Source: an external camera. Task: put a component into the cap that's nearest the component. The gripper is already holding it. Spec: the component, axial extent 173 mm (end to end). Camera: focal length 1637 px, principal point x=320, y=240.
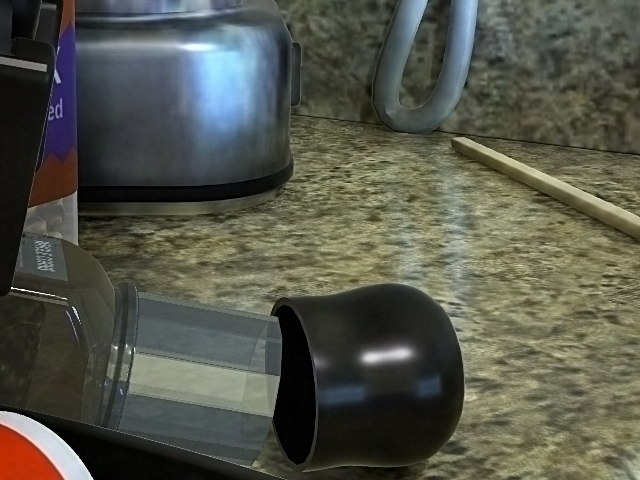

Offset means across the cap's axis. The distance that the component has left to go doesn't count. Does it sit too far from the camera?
Yes.
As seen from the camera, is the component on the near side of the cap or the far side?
far
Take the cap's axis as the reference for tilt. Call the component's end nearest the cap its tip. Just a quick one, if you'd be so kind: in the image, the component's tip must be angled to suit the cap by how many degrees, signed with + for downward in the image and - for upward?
-15°
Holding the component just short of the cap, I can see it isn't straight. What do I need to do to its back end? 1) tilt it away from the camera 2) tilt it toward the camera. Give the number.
2
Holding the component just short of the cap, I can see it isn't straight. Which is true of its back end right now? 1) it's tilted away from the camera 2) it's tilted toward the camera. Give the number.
1
